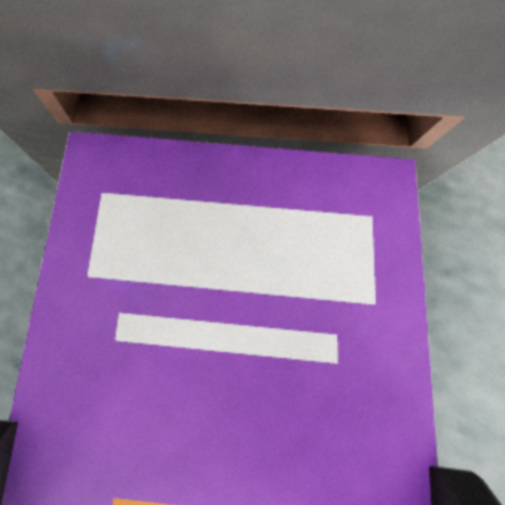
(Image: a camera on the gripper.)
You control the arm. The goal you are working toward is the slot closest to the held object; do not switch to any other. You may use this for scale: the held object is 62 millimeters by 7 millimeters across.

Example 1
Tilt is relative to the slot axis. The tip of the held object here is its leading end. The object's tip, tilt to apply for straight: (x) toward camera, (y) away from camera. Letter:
y
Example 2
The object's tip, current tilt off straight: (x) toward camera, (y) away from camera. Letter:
x
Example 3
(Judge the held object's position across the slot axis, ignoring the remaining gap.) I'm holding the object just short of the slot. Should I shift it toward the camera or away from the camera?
I should shift it toward the camera.
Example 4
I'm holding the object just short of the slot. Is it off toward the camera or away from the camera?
It's off away from the camera.
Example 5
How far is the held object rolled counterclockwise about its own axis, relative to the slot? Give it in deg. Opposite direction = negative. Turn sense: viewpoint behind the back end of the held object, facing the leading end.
0
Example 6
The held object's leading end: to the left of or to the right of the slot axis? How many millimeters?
0.2 mm left
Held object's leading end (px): [237, 151]
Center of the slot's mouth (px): [240, 120]
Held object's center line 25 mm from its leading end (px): [228, 291]
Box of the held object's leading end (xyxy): [68, 130, 416, 170]
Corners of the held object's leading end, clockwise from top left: [68, 130], [416, 158], [399, 170], [79, 144]
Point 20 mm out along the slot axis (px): [234, 225]
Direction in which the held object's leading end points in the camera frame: [0.09, -0.94, 0.32]
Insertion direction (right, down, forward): [0.09, -0.93, 0.36]
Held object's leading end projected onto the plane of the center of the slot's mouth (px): [239, 124]
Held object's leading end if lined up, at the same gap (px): [239, 147]
